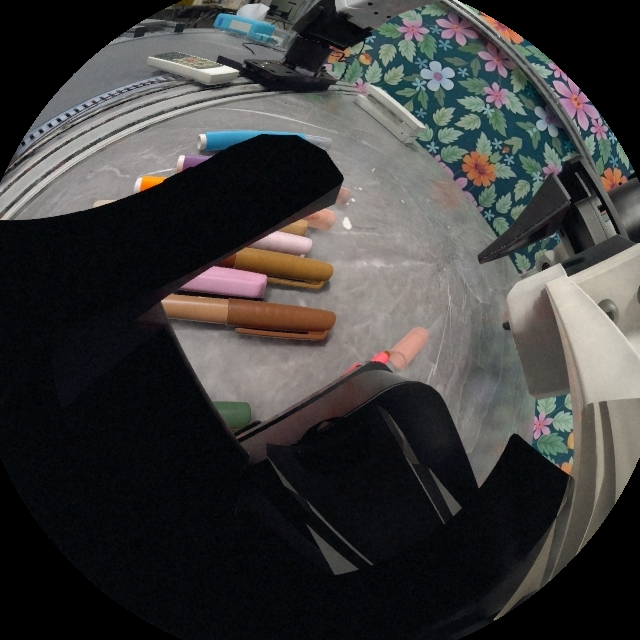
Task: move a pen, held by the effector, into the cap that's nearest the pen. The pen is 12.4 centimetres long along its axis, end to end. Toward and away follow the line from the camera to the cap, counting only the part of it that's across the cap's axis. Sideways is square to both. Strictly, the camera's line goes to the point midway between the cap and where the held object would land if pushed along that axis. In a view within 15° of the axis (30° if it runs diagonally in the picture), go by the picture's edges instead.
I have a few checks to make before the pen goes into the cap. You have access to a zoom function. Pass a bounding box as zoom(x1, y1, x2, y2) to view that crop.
zoom(340, 310, 440, 410)
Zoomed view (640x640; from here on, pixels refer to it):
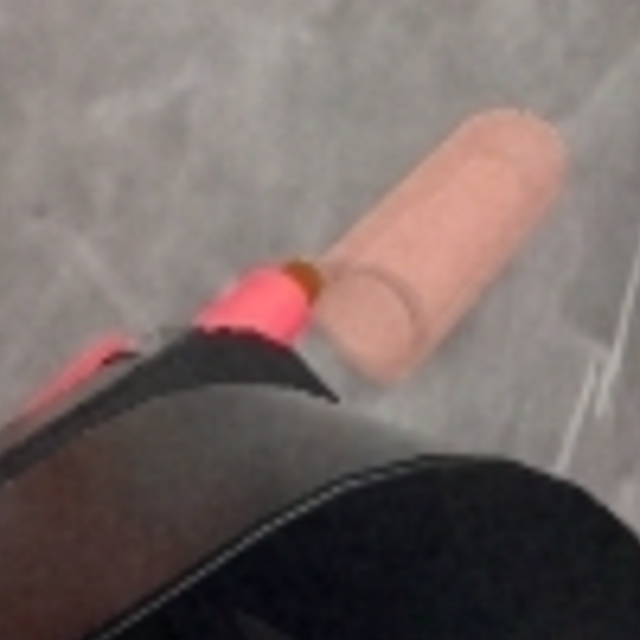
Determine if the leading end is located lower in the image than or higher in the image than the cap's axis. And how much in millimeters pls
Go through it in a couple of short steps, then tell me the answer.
Leading end at (317, 268), cap at (368, 318)
Gap along the axis ≈ 6.1 mm
Pushed straight in, it lands at (349, 238)
Its miss has a component of 69.7 px toward the top of the picture
Scale that way ≈ 9.57 px/mm
Offset = 69.7 / 9.57 = 7.3 mm
So: higher, 7.3 mm
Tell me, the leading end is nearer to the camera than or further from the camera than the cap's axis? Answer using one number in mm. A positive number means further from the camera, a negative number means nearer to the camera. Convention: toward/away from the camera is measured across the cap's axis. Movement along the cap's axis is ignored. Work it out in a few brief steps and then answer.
Leading end at (317, 268), cap at (368, 318)
Gap along the axis ≈ 6.1 mm
Pushed straight in, it lands at (349, 238)
Its miss has a component of 42.1 px nearer to the camera
Scale that way ≈ 6.7 px/mm
Offset = 42.1 / 6.7 = 6.3 mm
So: -6.3
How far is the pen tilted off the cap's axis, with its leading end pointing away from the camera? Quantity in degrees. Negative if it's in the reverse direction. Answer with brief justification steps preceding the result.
Leading end at (317, 268)
10 mm back along its center line: (266, 319)
If it were straight, that would be at (261, 322)
The difference has a component of 4.8 px nearer to the camera
At about 6.79 px/mm, that's 4.8 / 6.79 = 0.7 mm
Its back end leans asin(0.7 / 10) = 4° that way, so its leading end points further from the camera
So: +4
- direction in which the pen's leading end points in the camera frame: [0.68, -0.39, 0.62]
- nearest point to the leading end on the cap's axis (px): (337, 349)
